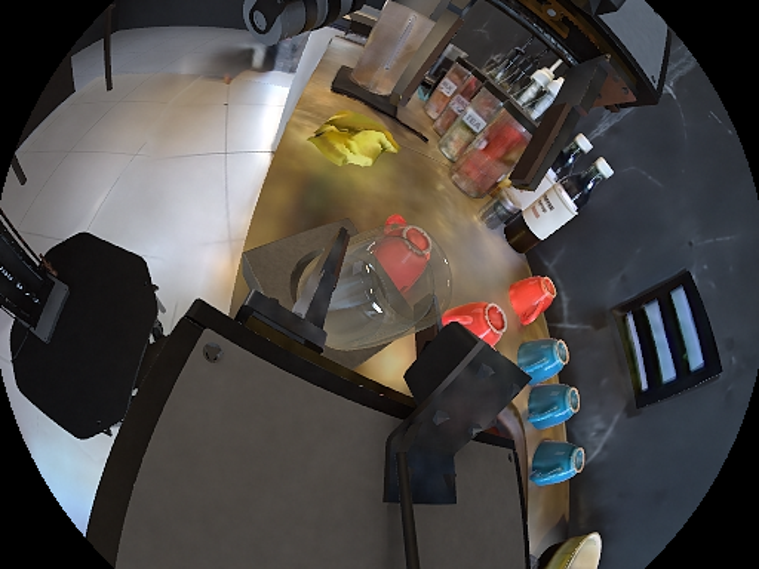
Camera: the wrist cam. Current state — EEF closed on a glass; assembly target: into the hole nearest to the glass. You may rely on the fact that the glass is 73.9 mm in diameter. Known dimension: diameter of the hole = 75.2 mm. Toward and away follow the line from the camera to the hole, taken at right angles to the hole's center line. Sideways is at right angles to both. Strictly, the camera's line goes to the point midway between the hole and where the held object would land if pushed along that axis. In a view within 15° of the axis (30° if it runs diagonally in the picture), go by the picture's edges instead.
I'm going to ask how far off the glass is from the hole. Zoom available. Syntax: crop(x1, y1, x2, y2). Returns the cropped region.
crop(210, 150, 490, 430)
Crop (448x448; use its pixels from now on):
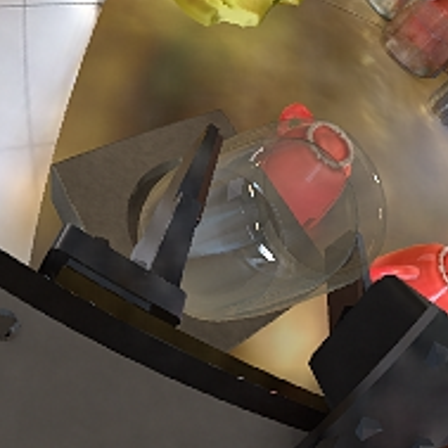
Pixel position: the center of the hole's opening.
(202, 221)
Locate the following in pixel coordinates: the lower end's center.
(216, 239)
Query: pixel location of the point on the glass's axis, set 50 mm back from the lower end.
(275, 217)
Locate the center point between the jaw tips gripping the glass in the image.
(279, 197)
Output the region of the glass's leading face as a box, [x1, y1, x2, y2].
[137, 162, 282, 320]
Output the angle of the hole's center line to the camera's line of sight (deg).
32°
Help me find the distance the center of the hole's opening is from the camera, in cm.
21.2 cm
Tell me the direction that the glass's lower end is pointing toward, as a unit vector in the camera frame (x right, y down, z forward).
[-0.54, 0.21, 0.82]
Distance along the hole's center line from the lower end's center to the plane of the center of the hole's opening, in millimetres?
12.6 mm
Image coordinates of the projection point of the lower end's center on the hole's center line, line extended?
(210, 210)
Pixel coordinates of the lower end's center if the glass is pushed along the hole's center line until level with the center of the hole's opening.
(207, 249)
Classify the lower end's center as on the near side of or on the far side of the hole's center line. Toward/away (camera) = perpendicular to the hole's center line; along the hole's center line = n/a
near side
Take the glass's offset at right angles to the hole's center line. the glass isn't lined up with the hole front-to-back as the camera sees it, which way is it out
forward, toward the camera
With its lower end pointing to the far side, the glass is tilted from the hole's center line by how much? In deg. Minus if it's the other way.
8
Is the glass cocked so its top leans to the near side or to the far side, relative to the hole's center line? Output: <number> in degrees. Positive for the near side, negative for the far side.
8
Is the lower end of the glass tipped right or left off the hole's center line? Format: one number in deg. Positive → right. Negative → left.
-13
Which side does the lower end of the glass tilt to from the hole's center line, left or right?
left
